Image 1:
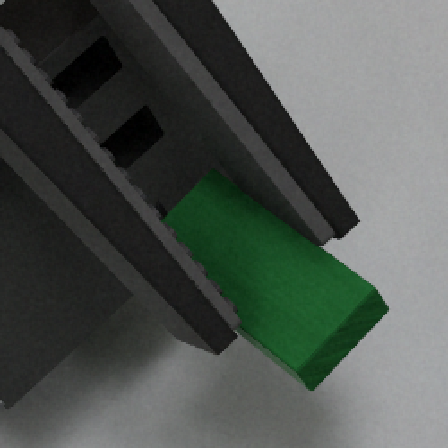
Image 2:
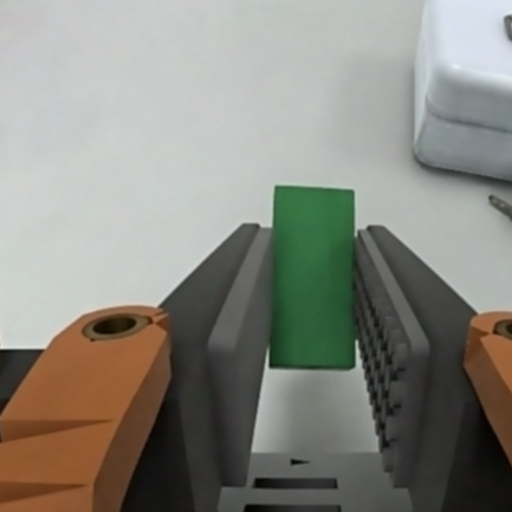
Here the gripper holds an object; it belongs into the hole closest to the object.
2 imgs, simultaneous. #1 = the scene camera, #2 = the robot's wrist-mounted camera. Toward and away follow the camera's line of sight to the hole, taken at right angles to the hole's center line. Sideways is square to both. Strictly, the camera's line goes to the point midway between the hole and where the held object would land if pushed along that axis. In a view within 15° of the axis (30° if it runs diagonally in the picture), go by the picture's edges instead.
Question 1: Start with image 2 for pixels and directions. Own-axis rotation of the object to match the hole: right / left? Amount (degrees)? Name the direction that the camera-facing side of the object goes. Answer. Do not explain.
6 degrees left
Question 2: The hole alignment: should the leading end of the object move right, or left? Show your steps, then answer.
Leading end at [311, 368], hole at [295, 483]
Gap along the axis ≈ 26.6 mm
Pushed straight in, it lands at [311, 483]
Its miss has a component of 16.3 px right
Scale that way ≈ 4.33 px/mm
Offset = 16.3 / 4.33 = 3.8 mm
Answer: Left
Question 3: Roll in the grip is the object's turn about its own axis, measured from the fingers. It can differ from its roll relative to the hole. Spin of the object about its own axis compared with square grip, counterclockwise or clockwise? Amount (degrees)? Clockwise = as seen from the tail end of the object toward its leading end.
5 degrees counterclockwise
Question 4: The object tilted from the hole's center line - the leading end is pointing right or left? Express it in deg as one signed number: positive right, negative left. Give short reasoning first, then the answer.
Leading end at [311, 368]
30 mm back along its center line: [312, 240]
If it were straight, that would be at [310, 233]
The difference has a component of 2.4 px right
At about 4.41 px/mm, that's 2.4 / 4.41 = 0.5 mm
Its tail end leans asin(0.5 / 30) = 1° that way, so its leading end points left
Answer: -1
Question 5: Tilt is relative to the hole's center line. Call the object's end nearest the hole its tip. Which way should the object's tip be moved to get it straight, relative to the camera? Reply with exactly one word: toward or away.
away
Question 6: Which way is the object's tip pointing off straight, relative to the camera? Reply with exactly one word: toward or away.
toward
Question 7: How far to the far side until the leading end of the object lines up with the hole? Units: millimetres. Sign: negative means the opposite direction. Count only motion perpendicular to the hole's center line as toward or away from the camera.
0.1
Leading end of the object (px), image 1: [182, 216]
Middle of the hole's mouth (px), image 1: [117, 153]
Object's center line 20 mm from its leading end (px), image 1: [255, 272]
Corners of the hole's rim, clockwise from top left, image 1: [68, 173], [146, 103], [165, 134], [88, 203]
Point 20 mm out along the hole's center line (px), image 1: [177, 189]
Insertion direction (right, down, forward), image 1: [-0.53, -0.33, 0.78]
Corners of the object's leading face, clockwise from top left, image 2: [268, 366], [356, 368], [350, 371], [268, 369]
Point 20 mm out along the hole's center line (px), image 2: [294, 398]
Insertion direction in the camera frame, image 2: [0.00, 1.00, 0.10]
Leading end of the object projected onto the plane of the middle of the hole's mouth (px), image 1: [102, 166]
